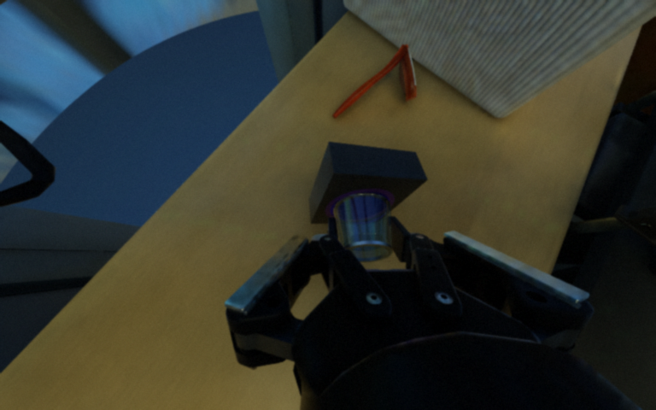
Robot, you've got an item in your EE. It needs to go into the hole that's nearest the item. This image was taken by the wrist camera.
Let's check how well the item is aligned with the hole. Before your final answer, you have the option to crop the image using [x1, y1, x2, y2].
[280, 140, 420, 280]
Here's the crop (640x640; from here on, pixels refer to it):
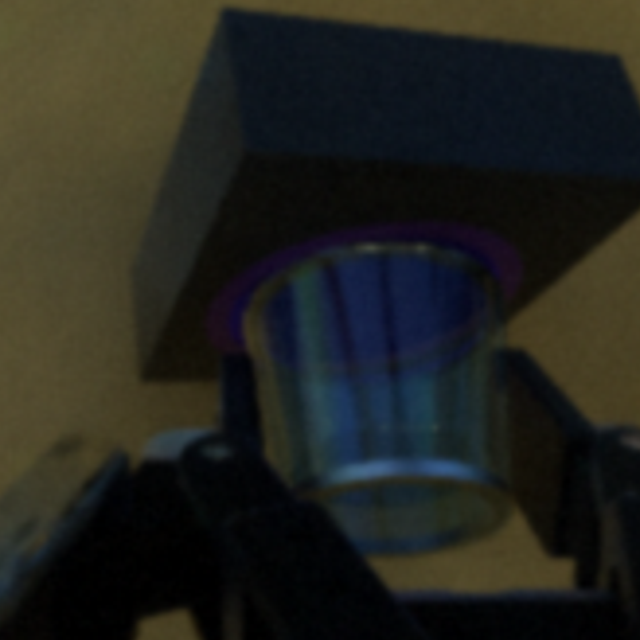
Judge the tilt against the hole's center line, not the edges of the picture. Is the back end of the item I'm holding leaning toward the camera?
Yes.
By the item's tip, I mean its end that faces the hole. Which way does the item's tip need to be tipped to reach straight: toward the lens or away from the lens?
Toward the lens, by 8°.
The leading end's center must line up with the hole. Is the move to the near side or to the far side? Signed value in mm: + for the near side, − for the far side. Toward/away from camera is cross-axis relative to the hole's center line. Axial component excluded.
-9.1
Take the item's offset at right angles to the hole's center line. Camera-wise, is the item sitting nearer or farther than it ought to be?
nearer
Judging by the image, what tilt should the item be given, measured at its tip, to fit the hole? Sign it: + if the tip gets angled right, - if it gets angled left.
-5°
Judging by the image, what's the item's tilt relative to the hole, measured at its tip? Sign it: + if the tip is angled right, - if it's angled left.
5°
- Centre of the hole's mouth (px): [361, 308]
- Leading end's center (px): [371, 318]
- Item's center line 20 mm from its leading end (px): [382, 412]
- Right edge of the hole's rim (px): [498, 279]
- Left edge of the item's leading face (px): [245, 335]
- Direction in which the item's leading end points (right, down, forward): [0.00, -0.82, 0.57]
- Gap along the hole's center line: 6.8 mm
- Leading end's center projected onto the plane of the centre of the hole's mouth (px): [364, 287]
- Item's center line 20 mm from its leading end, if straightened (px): [393, 417]
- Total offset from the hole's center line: 9.2 mm
